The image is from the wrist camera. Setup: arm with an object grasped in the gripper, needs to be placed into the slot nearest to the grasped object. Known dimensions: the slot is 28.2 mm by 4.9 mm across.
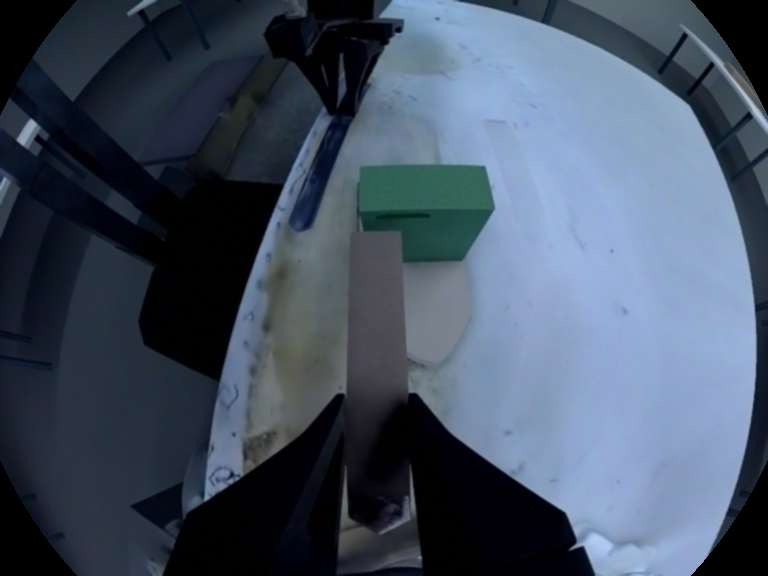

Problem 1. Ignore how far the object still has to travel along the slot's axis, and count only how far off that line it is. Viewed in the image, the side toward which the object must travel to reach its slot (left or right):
Right

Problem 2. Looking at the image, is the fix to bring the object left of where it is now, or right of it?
The fix is to bring it right.

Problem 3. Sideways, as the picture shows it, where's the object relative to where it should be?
Too far left

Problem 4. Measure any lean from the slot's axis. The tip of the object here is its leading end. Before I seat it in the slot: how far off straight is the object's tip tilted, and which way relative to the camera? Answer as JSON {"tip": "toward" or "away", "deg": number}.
{"tip": "away", "deg": 10}

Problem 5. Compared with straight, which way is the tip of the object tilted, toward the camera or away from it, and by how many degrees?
Away from the camera, 10°

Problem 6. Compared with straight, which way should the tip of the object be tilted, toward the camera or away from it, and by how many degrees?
Toward the camera, 10°
